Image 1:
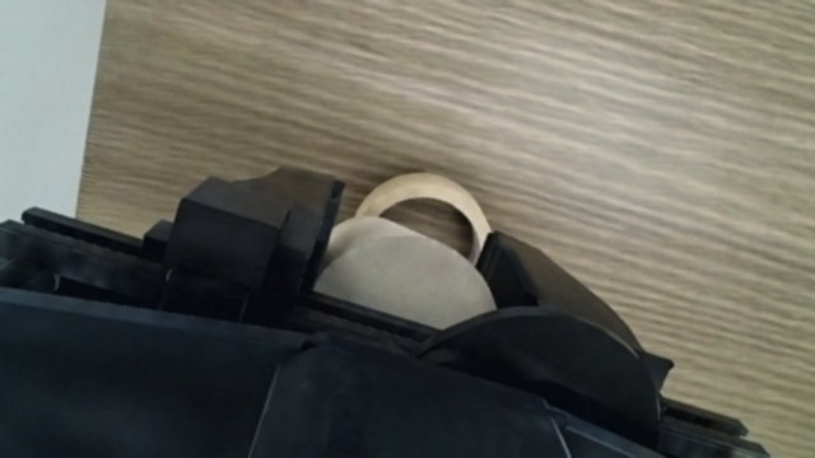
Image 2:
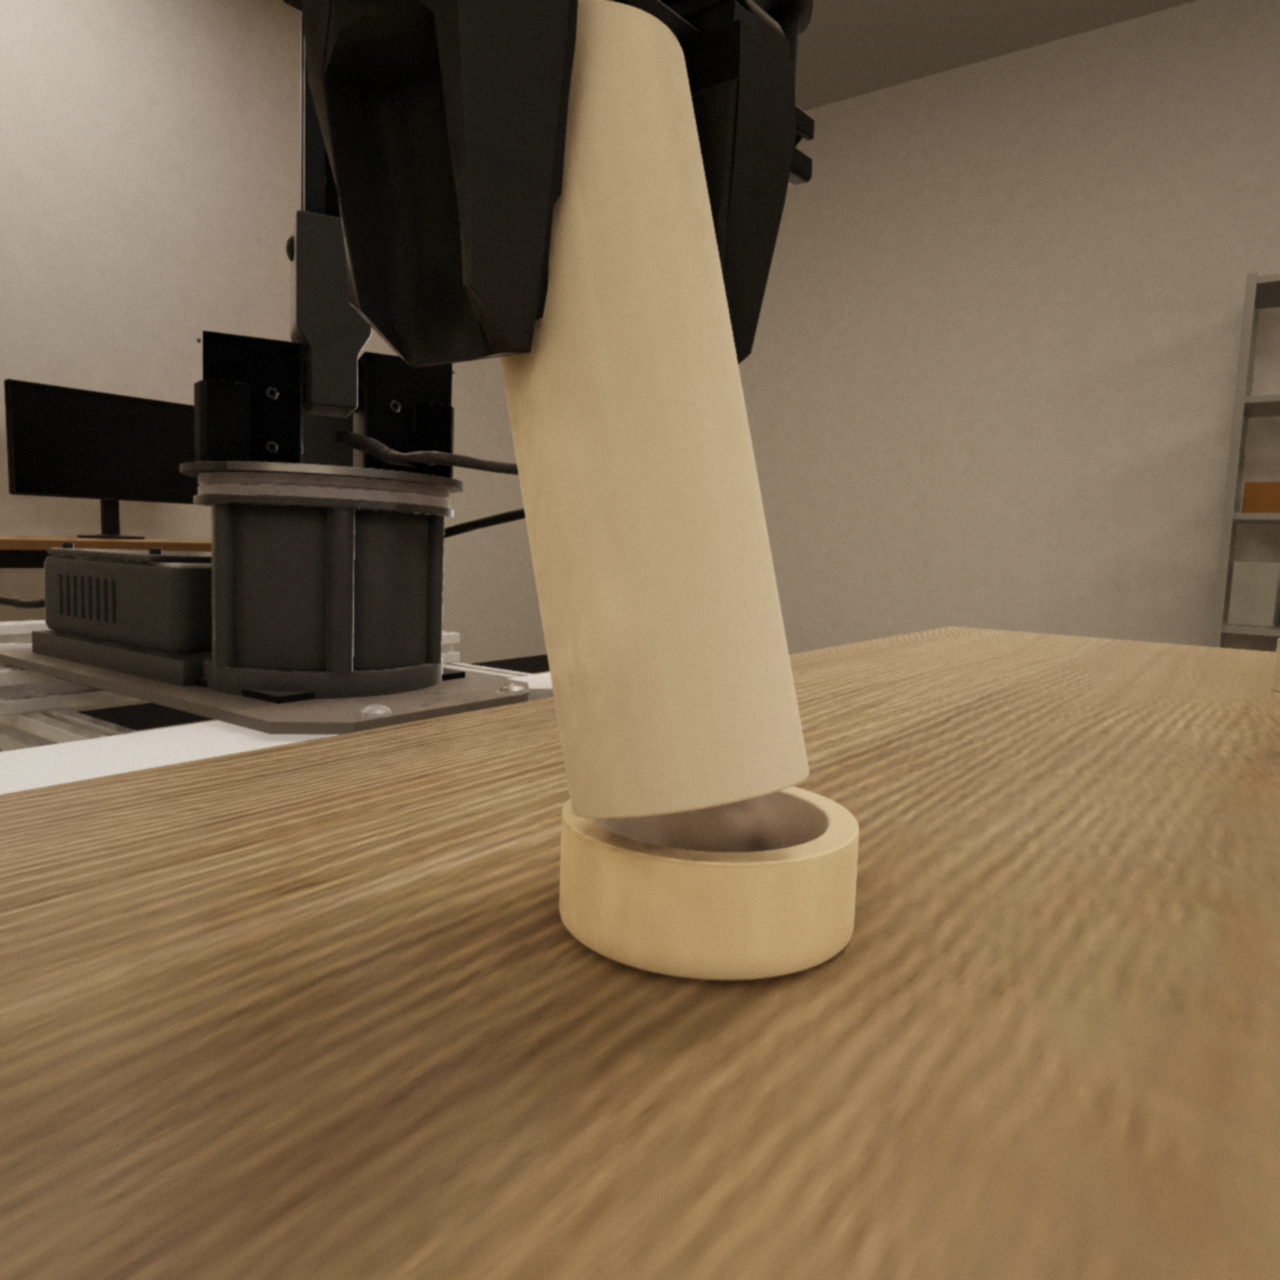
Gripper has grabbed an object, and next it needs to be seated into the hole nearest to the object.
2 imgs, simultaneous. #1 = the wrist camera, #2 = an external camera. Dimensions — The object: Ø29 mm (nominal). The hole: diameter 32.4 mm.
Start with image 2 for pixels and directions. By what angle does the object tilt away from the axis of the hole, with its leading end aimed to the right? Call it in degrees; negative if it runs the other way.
11.8
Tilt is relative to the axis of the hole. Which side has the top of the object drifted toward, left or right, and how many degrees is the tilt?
Left, 11.8°
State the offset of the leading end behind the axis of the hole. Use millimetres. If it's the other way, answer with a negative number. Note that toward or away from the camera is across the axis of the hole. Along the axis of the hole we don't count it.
-15
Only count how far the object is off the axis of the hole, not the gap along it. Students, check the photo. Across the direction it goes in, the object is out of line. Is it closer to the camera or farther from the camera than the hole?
Closer
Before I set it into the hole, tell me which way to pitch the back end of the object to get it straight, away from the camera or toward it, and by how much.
Toward the camera by 7.9°
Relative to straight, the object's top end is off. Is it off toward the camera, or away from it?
away
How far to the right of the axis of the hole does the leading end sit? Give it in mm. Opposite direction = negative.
-2
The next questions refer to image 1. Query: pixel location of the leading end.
(367, 269)
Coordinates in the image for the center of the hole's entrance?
(421, 254)
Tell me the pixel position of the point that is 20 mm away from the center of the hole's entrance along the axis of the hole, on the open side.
(426, 279)
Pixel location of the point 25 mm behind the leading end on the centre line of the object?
(373, 280)
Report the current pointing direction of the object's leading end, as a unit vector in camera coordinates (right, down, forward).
[-0.11, -0.05, 0.99]
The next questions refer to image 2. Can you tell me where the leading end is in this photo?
(690, 792)
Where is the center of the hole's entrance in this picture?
(708, 810)
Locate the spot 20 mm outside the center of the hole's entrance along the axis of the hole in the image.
(714, 668)
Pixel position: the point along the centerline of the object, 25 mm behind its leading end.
(656, 591)
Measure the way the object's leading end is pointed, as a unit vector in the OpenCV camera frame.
[0.16, 0.99, -0.04]
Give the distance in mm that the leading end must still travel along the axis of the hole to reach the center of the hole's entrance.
7 mm
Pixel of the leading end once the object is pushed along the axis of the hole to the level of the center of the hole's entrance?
(688, 845)
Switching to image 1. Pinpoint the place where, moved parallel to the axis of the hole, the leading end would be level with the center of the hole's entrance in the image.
(368, 261)
